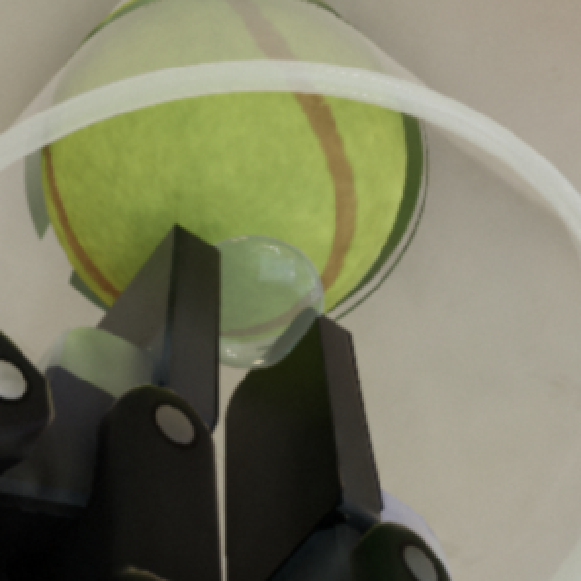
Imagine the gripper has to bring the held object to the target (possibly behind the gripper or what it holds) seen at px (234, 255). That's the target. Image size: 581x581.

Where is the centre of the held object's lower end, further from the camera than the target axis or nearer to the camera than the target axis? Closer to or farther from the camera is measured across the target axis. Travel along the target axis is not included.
further
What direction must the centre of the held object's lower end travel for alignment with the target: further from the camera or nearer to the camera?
nearer
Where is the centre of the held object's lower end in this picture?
[249, 290]
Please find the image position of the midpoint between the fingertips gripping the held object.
[224, 327]
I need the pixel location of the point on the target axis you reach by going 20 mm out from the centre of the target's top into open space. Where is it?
[242, 341]
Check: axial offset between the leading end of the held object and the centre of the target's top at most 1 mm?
no
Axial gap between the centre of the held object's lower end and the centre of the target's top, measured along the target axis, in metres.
0.0059 m
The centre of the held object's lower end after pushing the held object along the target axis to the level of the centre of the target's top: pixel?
[247, 266]
